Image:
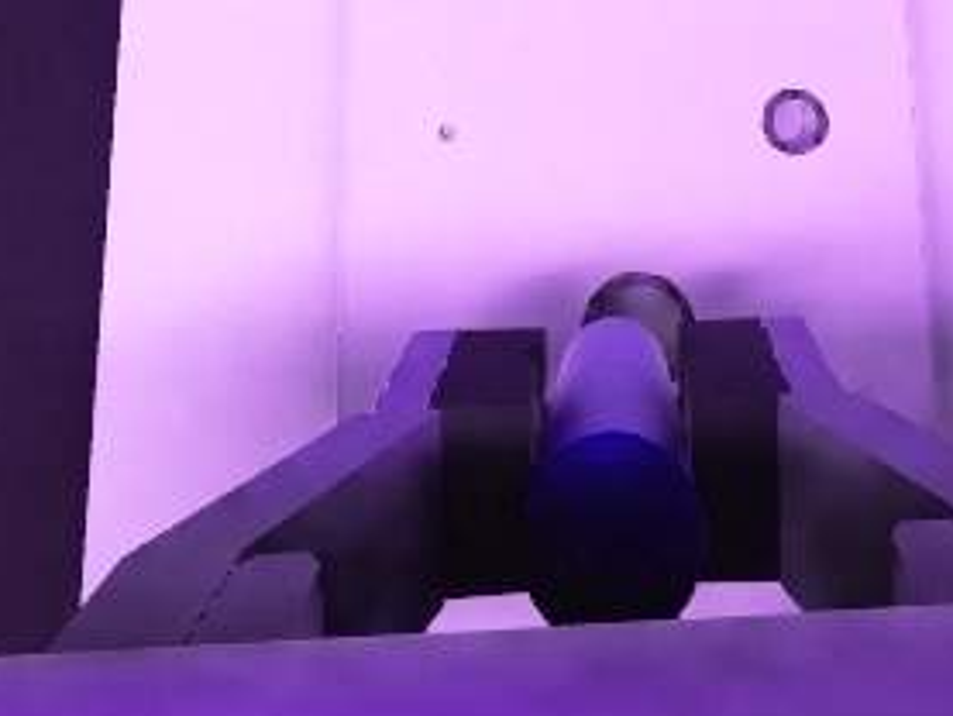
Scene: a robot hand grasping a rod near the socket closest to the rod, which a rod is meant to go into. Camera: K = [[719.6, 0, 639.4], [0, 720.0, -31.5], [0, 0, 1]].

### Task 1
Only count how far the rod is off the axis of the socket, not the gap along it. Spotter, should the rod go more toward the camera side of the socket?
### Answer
No

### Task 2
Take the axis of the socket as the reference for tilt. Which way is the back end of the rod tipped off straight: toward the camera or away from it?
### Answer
The back end is tipped toward the camera.

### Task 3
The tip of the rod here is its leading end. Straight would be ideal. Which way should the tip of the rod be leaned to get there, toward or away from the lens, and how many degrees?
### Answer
Toward the lens, 7°

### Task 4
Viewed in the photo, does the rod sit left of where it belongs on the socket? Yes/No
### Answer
Yes
